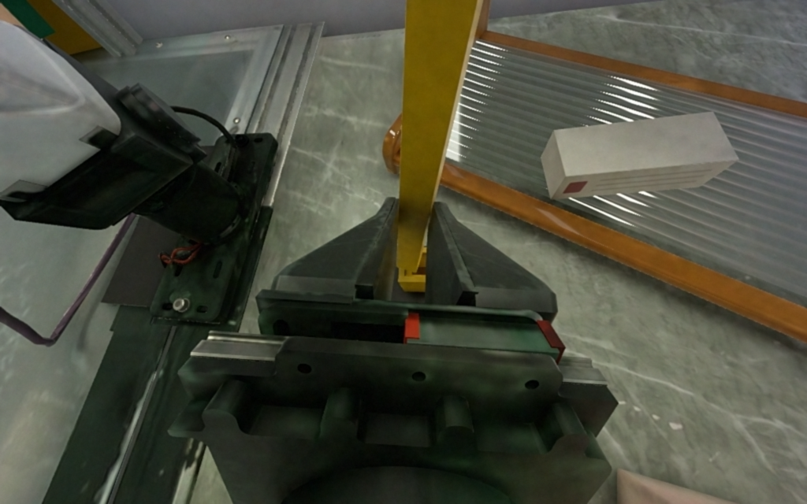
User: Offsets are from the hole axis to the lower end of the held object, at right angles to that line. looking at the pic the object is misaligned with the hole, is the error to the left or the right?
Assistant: to the left
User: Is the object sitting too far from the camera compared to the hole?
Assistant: Yes
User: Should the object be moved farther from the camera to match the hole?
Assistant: No
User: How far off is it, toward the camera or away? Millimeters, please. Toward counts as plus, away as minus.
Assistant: -2.1 mm
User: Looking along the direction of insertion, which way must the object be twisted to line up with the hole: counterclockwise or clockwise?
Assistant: counterclockwise
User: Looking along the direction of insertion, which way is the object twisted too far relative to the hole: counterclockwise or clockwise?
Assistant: clockwise
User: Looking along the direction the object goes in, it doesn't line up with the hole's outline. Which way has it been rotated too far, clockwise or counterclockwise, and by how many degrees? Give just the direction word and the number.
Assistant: clockwise 15
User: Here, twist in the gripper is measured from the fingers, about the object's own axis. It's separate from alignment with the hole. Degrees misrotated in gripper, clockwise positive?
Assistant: +14°
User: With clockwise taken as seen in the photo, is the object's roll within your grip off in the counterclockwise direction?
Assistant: No
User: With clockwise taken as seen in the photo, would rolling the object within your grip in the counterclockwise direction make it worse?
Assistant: No
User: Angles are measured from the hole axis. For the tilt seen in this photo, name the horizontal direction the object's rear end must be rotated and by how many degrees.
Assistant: Left, 11°
